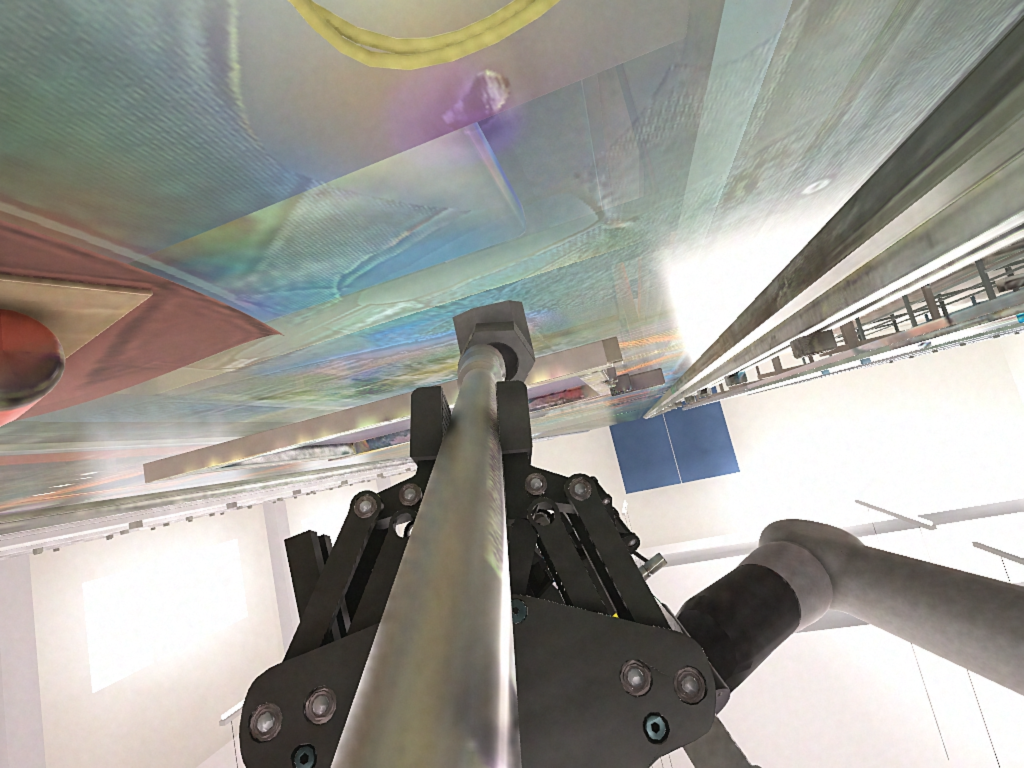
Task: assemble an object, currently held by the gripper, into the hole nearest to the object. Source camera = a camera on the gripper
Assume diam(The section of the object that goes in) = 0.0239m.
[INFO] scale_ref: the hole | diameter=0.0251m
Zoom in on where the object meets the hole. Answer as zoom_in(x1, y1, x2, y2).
zoom_in(390, 290, 570, 470)
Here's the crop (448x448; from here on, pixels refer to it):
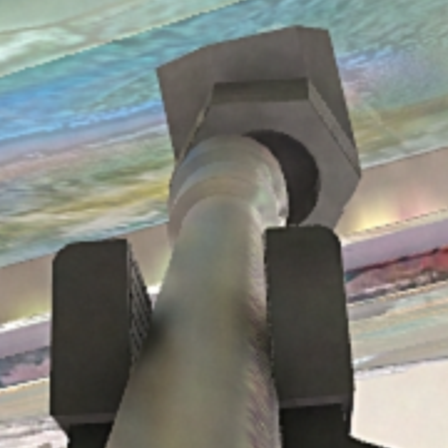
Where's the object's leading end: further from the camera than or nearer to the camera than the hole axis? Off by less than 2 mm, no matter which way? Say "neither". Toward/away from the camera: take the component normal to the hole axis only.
neither
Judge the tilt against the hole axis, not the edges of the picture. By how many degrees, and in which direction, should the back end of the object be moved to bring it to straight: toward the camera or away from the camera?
10°, away from the camera
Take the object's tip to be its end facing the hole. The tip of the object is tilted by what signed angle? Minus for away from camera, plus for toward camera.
-10°
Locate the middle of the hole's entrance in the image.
[264, 183]
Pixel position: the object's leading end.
[230, 187]
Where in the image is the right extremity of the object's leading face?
[284, 193]
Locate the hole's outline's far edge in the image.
[259, 236]
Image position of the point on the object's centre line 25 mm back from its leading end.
[228, 206]
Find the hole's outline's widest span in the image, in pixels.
112
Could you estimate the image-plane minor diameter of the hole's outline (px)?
105
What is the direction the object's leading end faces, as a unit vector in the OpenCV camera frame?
[-0.04, -0.19, 0.98]
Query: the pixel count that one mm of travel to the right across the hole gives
4.4
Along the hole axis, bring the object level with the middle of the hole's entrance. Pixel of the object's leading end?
[231, 179]
